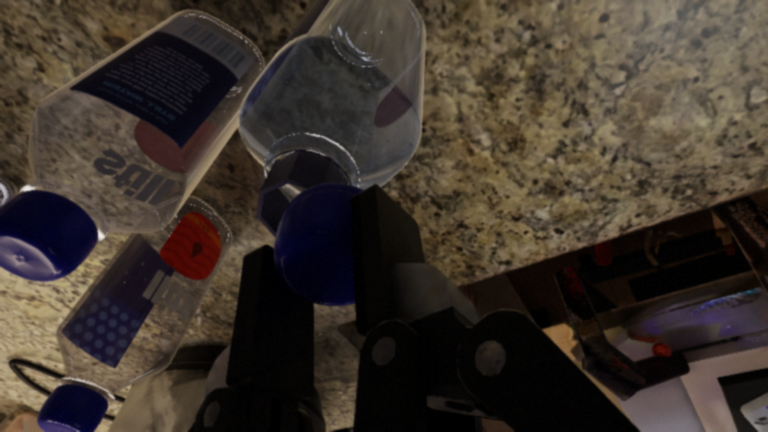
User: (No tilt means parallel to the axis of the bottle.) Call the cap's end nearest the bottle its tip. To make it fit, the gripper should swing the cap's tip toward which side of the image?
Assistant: Right

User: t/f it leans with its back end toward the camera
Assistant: true

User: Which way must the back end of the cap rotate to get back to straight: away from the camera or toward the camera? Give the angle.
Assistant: Away from the camera, 3°

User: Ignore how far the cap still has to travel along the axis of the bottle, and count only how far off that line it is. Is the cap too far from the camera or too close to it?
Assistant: Too close to the camera, by 5.3 mm.

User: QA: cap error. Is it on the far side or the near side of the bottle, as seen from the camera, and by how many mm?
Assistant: Near side, 5.3 mm

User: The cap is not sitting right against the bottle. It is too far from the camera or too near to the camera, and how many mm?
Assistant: Too near to the camera, by 5.3 mm.

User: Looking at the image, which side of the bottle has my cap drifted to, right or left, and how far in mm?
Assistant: Right, 12.5 mm

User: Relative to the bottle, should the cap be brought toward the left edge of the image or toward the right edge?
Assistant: It should be brought toward the left edge.

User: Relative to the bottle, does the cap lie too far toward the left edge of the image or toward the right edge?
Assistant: It lies too far toward the right edge.
